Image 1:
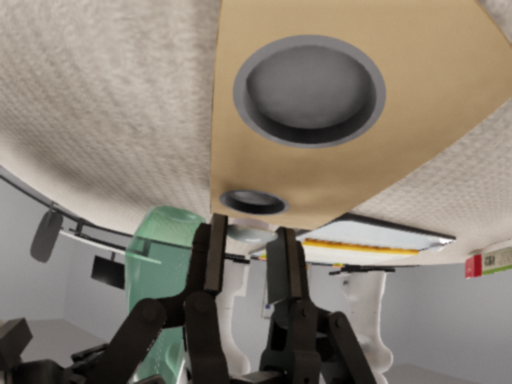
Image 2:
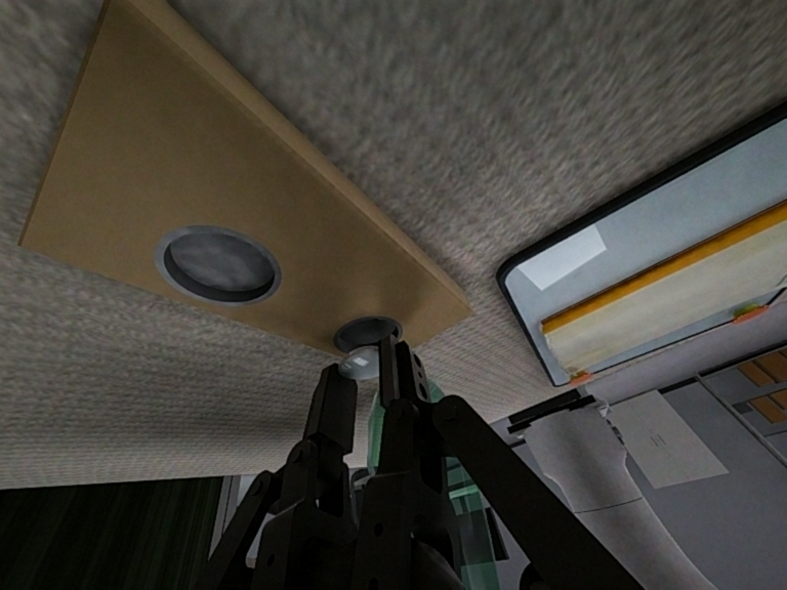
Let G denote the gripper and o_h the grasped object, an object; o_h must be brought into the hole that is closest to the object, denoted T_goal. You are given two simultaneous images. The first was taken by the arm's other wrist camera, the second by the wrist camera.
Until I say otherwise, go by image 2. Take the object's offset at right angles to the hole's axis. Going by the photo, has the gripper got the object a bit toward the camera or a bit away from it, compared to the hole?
A bit toward the camera, 2.2 mm.
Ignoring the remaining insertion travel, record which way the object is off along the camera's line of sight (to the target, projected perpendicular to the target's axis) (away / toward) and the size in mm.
Toward, 2.2 mm
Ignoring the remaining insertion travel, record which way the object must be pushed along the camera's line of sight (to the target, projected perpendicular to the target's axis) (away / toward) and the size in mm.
Away, 2.2 mm
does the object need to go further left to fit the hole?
no
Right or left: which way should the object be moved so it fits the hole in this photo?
right
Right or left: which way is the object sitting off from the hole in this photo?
left
